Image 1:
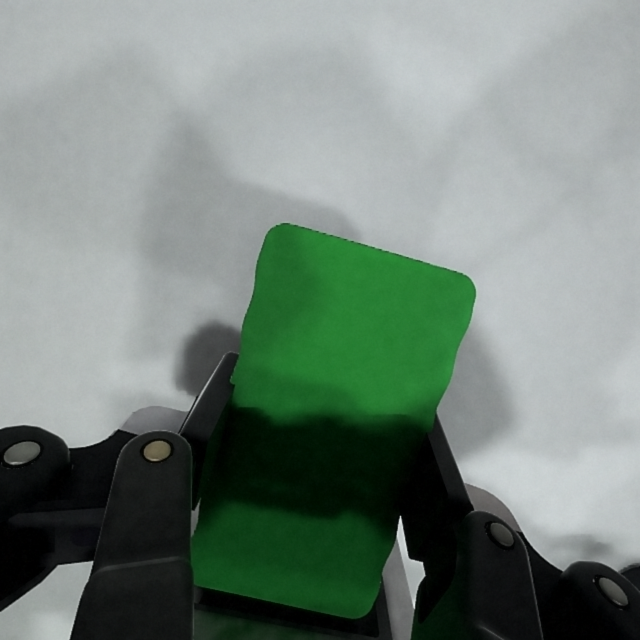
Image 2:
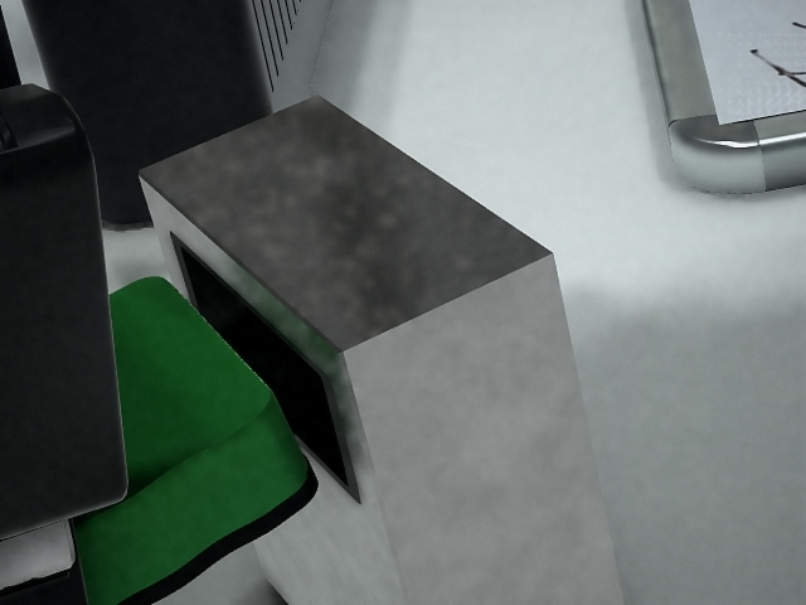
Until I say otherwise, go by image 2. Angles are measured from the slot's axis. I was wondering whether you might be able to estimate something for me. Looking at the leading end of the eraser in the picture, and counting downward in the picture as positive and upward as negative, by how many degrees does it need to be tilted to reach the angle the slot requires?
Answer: +7°

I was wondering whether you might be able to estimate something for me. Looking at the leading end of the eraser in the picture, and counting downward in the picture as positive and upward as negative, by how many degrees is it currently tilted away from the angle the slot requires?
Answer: -7°

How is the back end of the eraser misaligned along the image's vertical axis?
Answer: Tilted down

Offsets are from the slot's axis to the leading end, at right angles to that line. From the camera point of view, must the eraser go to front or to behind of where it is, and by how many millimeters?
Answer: To behind, 5.2 mm

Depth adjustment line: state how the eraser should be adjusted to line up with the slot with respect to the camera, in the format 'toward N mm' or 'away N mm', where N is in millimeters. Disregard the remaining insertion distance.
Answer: away 5.2 mm

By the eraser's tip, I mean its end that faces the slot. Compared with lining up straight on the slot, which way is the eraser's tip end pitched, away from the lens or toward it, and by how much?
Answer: Toward the lens, 6°

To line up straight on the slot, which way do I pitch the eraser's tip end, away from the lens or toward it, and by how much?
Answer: Away from the lens, 6°
